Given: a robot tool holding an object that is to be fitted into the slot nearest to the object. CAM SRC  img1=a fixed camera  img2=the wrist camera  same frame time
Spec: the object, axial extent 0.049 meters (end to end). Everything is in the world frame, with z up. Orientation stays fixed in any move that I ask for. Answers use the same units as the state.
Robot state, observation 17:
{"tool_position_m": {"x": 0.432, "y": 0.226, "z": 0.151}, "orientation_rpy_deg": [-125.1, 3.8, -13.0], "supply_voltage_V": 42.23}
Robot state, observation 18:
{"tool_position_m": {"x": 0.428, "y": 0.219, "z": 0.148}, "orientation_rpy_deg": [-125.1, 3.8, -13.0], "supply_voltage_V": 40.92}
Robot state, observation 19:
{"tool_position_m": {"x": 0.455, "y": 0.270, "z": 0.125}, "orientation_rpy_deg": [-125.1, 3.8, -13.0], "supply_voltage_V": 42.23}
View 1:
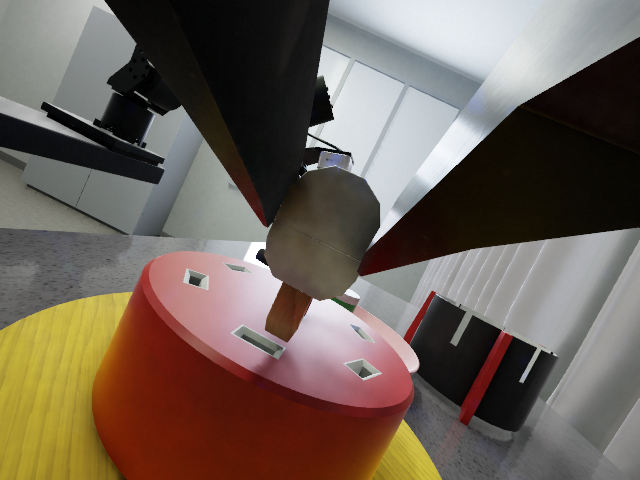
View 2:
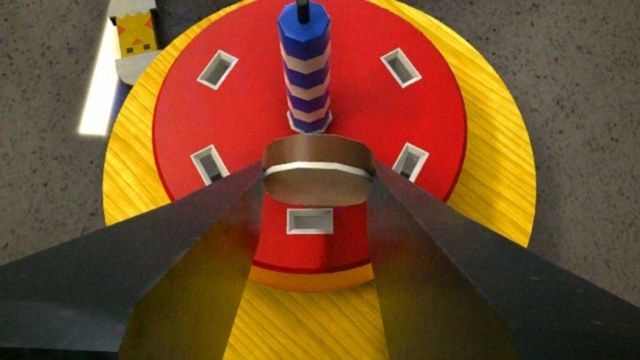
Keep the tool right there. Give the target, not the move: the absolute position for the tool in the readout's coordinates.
{"x": 0.455, "y": 0.270, "z": 0.125}
